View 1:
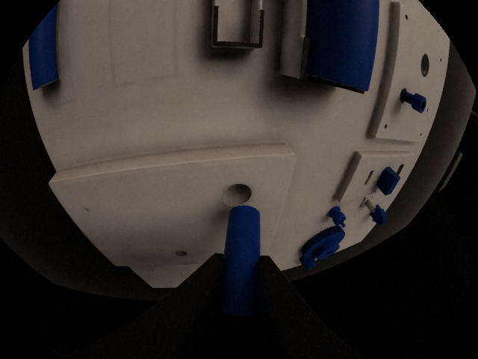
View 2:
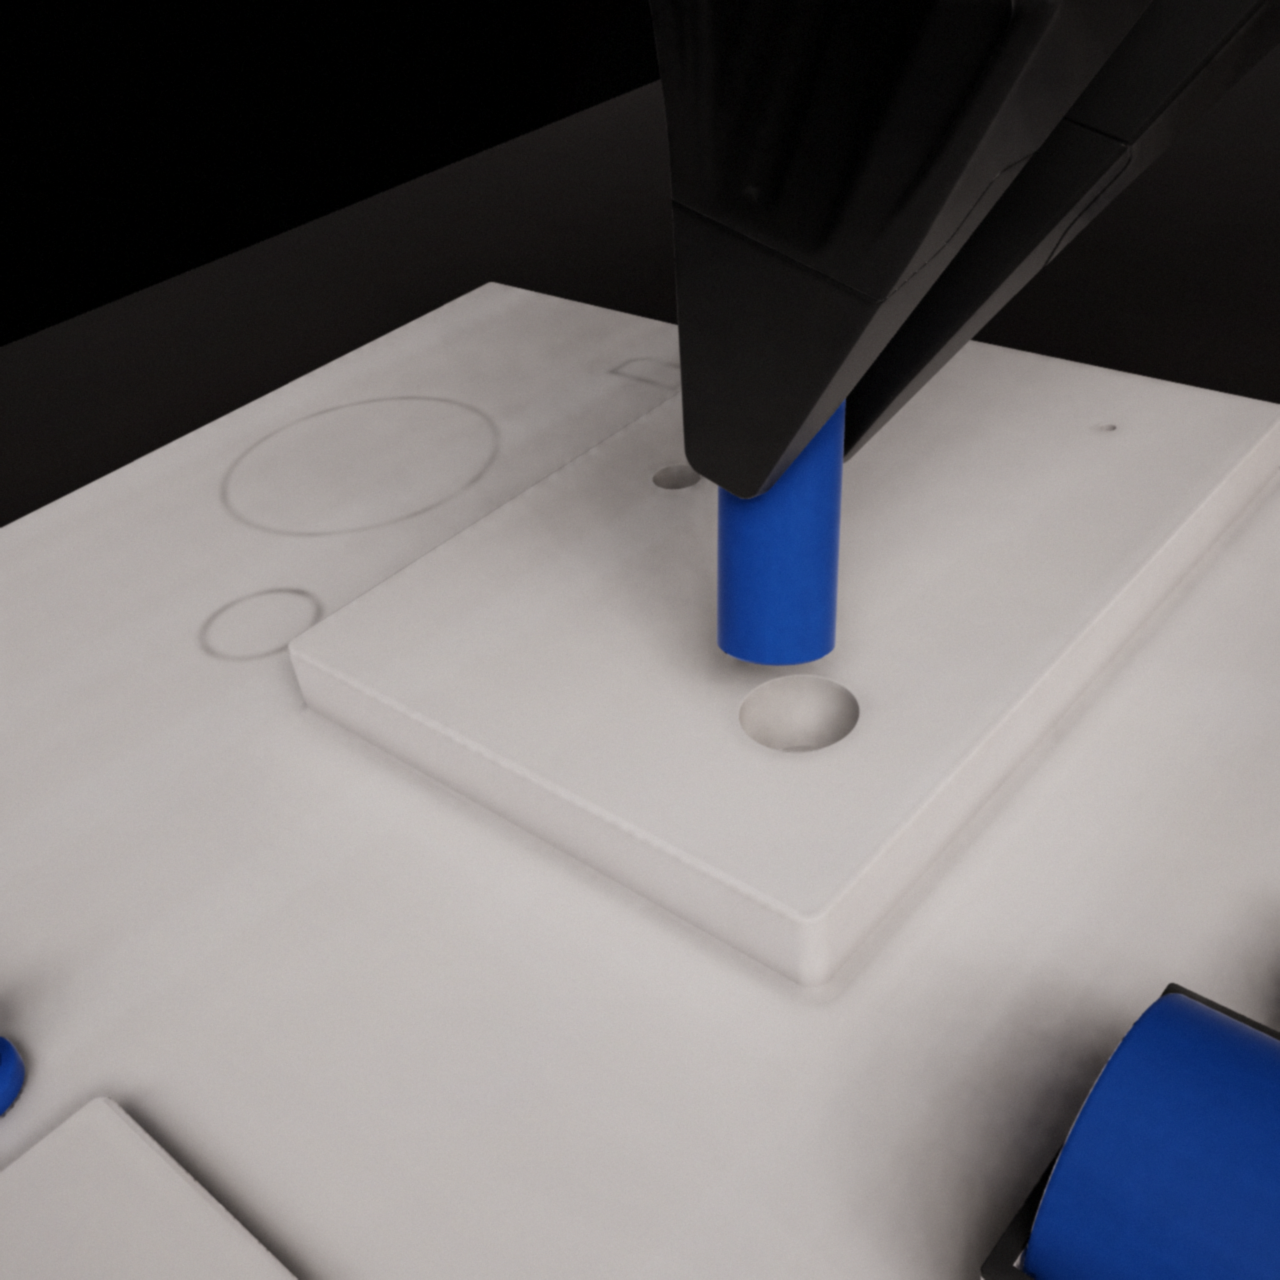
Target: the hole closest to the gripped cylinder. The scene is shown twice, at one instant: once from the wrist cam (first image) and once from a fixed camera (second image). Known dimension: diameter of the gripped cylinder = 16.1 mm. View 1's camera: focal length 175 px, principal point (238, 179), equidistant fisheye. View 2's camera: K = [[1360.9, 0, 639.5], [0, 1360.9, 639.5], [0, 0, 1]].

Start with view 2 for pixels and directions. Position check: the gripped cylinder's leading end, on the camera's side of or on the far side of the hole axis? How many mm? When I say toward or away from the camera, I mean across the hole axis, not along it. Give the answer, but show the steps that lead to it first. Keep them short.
View 2: leading end at (775, 645), hole at (798, 711)
View 1: leading end at (244, 214), hole at (236, 195)
Let g be the gap along the axis, d the offset away from view 2's camera, and s the offset to the right in view 2
s ≈ -2.5 mm
In view 2 it looks 9.2 mm out along the axis: 0.77 g + 0.64 d + 0.01 s = 9.2
In view 1 it looks 1.3 mm across the axis (right is positive): -0.9 d - 0.43 s = 1.3
Solving: g = 12.2 mm, d = -0.3 mm
Answer: Camera's side, 0.3 mm

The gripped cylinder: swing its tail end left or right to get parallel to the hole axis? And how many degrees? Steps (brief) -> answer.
Leading end at (775, 645)
20 mm back along its center line: (779, 503)
If it were straight, that would be at (766, 520)
The difference has a component of 14.0 px right
At about 7.75 px/mm, that's 14.0 / 7.75 = 1.8 mm
Its tail end leans asin(1.8 / 20) = 5° that way, so its leading end points left
Answer: Left, 5°

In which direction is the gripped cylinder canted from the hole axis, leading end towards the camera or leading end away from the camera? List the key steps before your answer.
If it were straight, the gripped cylinder would be seen about 53° from end-on
It's seen about 69° from end-on
Its tail end leans 69 - 53 = 16° away from the camera, so its leading end points towards the camera
Answer: Towards
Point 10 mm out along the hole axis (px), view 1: (240, 209)
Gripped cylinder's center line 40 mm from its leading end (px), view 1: (239, 293)
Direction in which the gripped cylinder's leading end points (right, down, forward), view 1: [0.07, -0.70, 0.72]
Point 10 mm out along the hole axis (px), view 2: (795, 655)
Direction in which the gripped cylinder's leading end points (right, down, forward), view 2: [0.01, 0.94, 0.35]
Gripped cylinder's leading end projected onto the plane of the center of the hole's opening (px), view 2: (780, 713)
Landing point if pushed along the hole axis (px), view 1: (239, 197)

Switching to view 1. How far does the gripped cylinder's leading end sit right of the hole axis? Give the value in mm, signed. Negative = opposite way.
1.2

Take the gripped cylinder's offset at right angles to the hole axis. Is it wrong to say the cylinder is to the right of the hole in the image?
No
